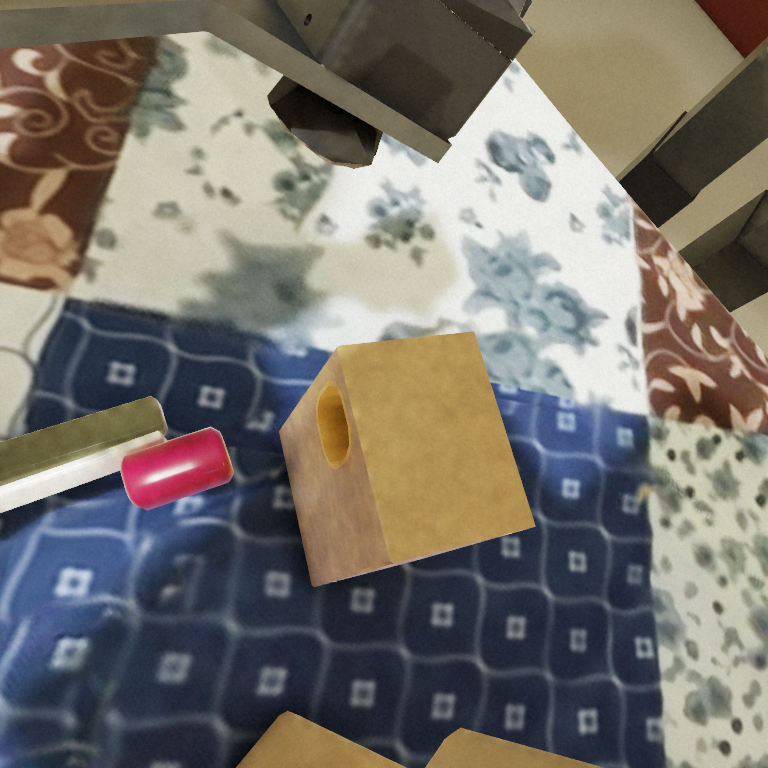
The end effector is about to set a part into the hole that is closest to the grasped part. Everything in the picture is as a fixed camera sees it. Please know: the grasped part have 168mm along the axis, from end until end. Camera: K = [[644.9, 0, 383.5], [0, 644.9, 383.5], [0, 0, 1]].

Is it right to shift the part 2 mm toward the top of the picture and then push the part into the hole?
Not yet. Swing the part's tail end 8.8 degrees toward the top of the picture and 11.3 degrees toward the viewer, pivoting on its leading end. Then make that move, and guide it straight in.
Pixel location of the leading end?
(227, 452)
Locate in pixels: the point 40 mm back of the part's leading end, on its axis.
(26, 517)
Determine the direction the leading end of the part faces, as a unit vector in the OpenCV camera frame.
[0.93, -0.29, 0.22]
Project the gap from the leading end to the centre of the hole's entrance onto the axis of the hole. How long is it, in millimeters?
24 mm
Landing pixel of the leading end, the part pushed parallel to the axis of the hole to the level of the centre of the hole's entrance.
(336, 434)
